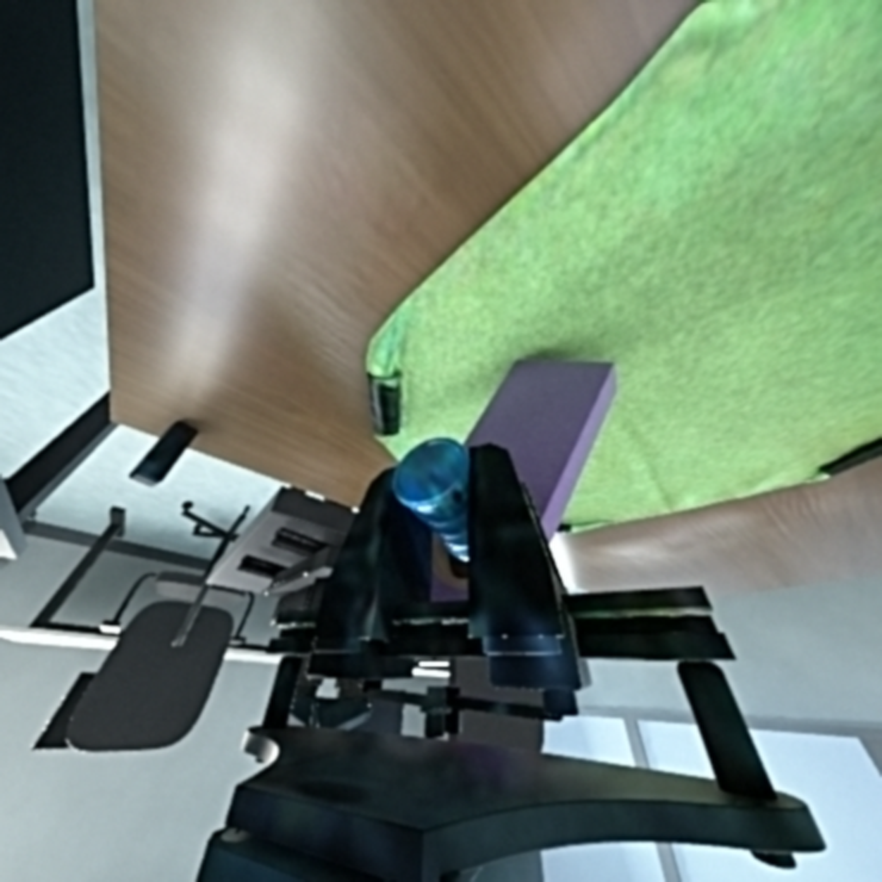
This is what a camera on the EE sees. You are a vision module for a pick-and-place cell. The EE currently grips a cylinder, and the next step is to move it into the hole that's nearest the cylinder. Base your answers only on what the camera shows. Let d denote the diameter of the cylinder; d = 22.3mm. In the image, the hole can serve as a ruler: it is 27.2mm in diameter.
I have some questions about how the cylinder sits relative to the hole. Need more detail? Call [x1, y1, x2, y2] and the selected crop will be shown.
[390, 390, 590, 590]
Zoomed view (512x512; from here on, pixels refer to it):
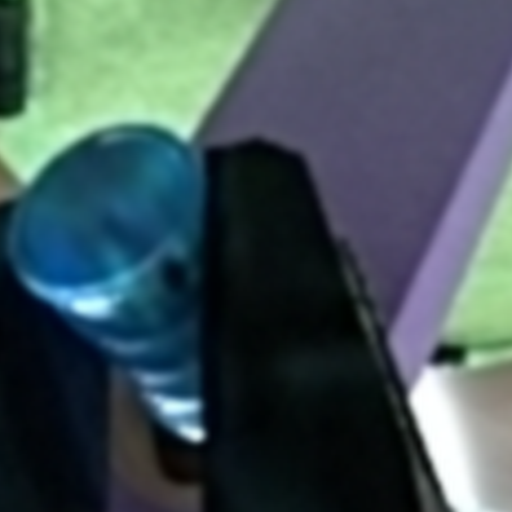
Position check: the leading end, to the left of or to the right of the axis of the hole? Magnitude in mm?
Right, 6 mm
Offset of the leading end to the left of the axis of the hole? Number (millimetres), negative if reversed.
-6
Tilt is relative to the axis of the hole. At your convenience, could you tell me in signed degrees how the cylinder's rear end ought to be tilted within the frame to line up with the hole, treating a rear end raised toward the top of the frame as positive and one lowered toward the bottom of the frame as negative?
-4°
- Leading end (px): (216, 354)
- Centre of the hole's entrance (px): (200, 387)
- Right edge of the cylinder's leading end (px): (298, 338)
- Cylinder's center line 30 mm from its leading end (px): (119, 227)
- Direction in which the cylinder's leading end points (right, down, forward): [0.42, 0.65, 0.63]
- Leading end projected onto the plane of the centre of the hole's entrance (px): (242, 383)
